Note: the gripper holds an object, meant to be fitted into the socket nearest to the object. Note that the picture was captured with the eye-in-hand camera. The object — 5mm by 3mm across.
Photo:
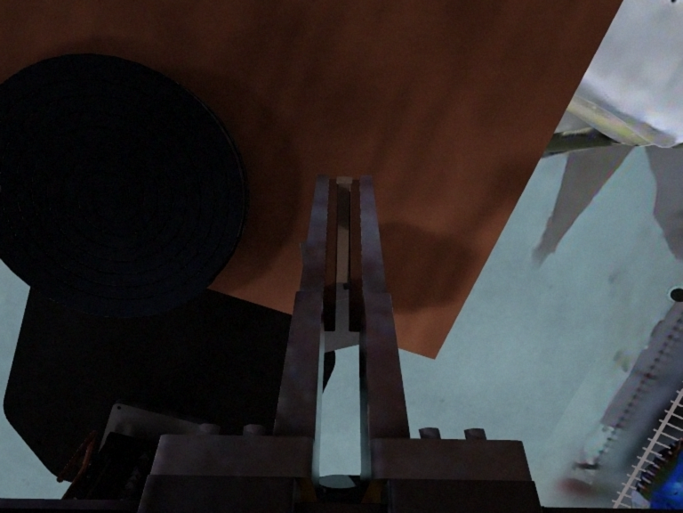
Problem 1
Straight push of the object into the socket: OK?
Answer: No. Swing the object's back end 7 degrees left and 9 degrees to the far side, pivoting on its leading end. Turn it 13 degrees counterclockwise, as seen from its back end. Move the object 2.9 mm right and 2.2 mm to the near side. Then guide it straight in.
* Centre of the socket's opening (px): (349, 285)
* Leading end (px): (341, 279)
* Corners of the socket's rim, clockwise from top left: (342, 283), (355, 280), (357, 287), (344, 290)
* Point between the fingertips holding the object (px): (343, 195)
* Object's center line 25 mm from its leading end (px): (342, 243)
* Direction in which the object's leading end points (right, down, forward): [-0.01, 0.60, 0.80]
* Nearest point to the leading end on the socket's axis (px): (349, 282)
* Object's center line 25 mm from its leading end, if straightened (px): (333, 236)
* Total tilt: 11 degrees
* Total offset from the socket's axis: 3.6 mm
